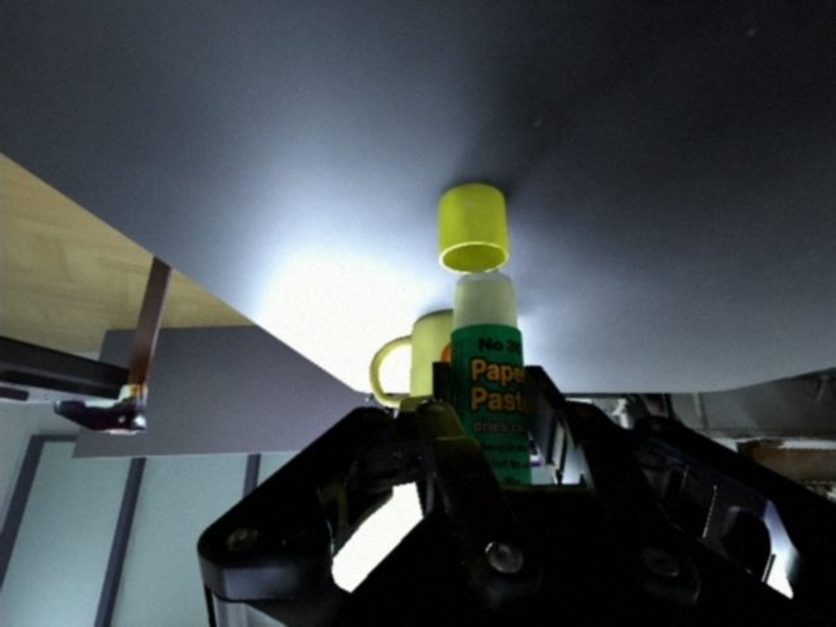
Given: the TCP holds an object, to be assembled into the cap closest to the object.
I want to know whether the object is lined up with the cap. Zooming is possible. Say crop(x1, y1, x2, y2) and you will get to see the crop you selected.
crop(350, 200, 640, 490)
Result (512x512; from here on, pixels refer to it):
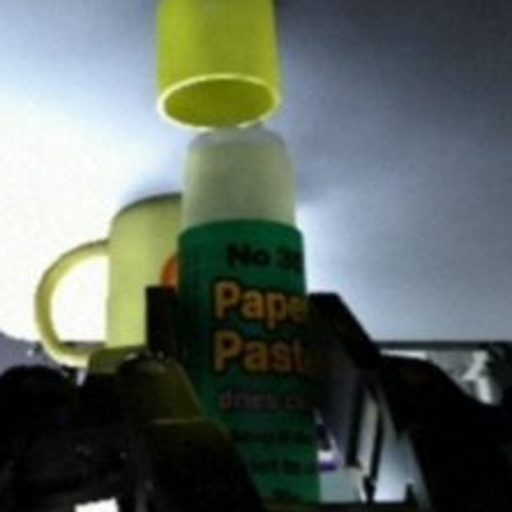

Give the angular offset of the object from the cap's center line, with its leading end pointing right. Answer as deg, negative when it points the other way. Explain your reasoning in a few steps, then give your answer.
Leading end at (235, 146)
50 mm back along its center line: (243, 345)
If it were straight, that would be at (245, 346)
The difference has a component of 2.6 px left
At about 4.43 px/mm, that's 2.6 / 4.43 = 0.6 mm
Its rear end leans asin(0.6 / 50) = 1° that way, so its leading end points right
Answer: 1

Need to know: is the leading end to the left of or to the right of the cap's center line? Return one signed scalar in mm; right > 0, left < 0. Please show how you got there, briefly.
Leading end at (235, 146), cap at (218, 104)
Gap along the axis ≈ 8.9 mm
Pushed straight in, it lands at (234, 114)
Its miss has a component of 15.6 px right
Scale that way ≈ 3.99 px/mm
Offset = 15.6 / 3.99 = 3.9 mm
Answer: 3.9

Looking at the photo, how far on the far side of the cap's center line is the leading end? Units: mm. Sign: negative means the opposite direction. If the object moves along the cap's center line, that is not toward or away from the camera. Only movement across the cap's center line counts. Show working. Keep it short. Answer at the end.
Leading end at (235, 146), cap at (218, 104)
Gap along the axis ≈ 8.9 mm
Pushed straight in, it lands at (234, 114)
Its miss has a component of 11.0 px to the far side
Scale that way ≈ 1.74 px/mm
Offset = 11.0 / 1.74 = 6.3 mm
Answer: 6.3
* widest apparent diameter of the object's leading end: 99 px
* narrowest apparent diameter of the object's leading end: 42 px
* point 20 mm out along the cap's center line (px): (221, 179)
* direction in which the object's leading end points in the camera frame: [0.03, -0.93, 0.36]
